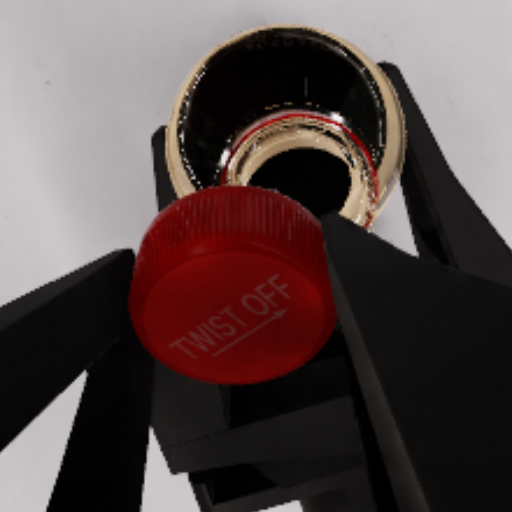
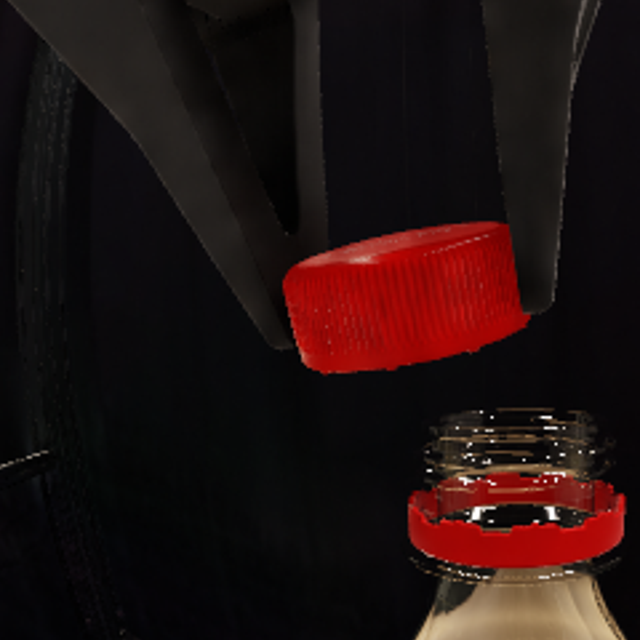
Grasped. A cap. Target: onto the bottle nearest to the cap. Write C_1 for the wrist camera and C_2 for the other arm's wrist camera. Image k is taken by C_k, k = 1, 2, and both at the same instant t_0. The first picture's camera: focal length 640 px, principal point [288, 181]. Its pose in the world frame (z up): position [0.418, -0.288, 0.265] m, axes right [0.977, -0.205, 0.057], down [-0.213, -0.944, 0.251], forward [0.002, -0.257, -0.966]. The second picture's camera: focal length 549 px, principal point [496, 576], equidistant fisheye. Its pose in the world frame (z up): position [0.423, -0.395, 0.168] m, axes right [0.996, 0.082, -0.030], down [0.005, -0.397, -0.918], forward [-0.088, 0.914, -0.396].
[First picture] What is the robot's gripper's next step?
Tilt the cap's tail end 19° toward the viewer, pivoting on its leading end. Move the cap 11.9 mm to the right and 3.7 mm toward the viewer. Then push it straight on.
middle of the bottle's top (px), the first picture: [304, 209]
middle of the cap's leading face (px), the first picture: [236, 262]
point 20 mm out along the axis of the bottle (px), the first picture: [316, 251]
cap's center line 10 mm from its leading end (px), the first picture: [234, 308]
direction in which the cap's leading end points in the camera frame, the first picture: [-0.05, -0.55, 0.83]
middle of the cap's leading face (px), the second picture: [415, 332]
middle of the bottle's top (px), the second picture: [514, 416]
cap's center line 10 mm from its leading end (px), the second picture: [401, 259]
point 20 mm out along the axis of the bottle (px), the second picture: [510, 268]
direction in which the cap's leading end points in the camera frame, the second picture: [0.13, 0.74, 0.66]
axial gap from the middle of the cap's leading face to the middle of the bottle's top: 11.8 mm
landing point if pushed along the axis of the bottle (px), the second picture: [420, 420]
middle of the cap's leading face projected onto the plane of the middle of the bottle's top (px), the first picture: [237, 237]
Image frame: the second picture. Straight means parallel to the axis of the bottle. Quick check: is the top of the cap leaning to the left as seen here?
Yes.
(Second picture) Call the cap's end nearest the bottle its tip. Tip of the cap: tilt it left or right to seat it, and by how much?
Left by 7°
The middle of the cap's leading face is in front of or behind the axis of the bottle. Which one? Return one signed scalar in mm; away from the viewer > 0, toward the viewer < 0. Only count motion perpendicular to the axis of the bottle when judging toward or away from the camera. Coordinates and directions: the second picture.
-0.6
